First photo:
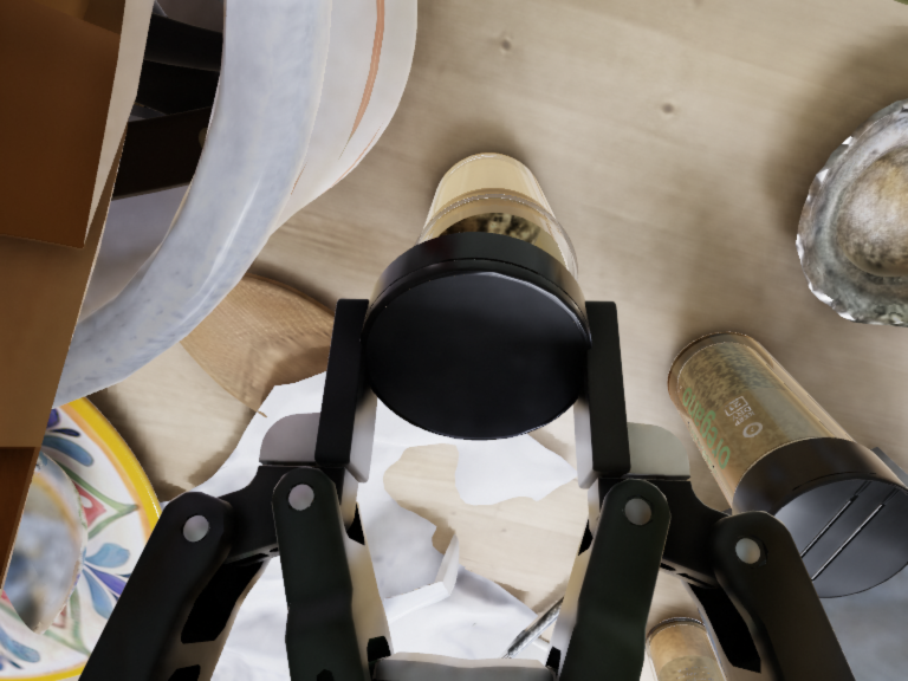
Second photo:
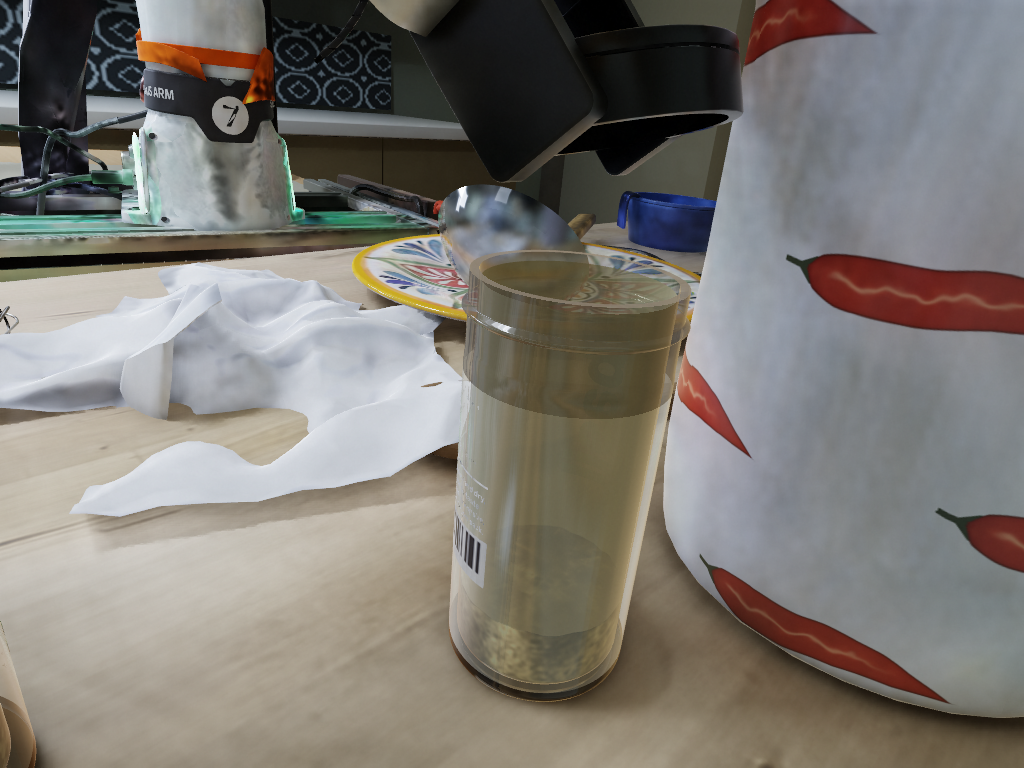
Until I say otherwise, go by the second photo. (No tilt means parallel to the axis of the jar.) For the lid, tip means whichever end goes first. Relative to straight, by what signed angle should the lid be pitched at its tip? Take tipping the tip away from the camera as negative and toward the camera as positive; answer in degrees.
-8°
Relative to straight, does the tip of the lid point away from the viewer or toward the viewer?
toward
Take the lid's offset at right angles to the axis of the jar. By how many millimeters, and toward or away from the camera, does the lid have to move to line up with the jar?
3.9 mm toward the camera.
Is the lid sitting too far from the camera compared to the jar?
Yes
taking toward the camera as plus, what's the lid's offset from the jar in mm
-3.9 mm
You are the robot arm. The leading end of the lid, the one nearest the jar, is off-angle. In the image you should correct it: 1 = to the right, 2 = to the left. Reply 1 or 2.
2
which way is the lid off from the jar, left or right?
right
